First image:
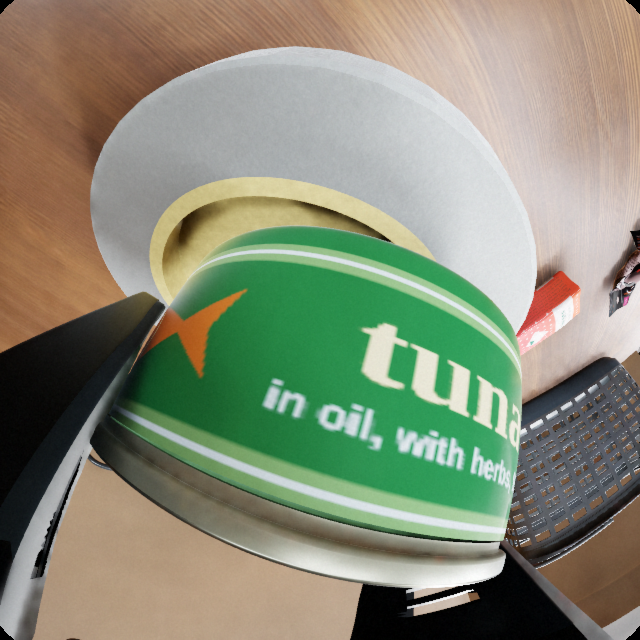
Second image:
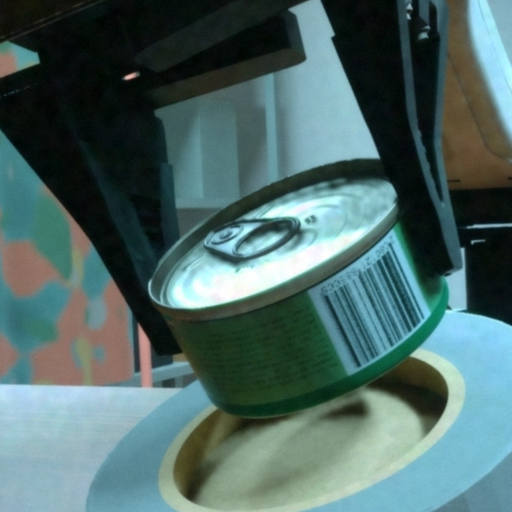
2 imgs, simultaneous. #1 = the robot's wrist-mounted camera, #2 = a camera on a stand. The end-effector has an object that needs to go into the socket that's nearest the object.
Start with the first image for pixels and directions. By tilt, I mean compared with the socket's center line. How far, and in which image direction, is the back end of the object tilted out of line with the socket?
6.0° to the left

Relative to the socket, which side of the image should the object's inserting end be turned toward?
Left

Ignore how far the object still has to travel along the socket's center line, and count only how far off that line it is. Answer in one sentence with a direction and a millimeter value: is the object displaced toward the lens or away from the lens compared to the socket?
It is displaced 12 mm toward the lens.

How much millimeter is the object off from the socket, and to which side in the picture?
16 mm to the right

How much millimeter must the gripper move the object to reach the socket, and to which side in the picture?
16 mm to the left
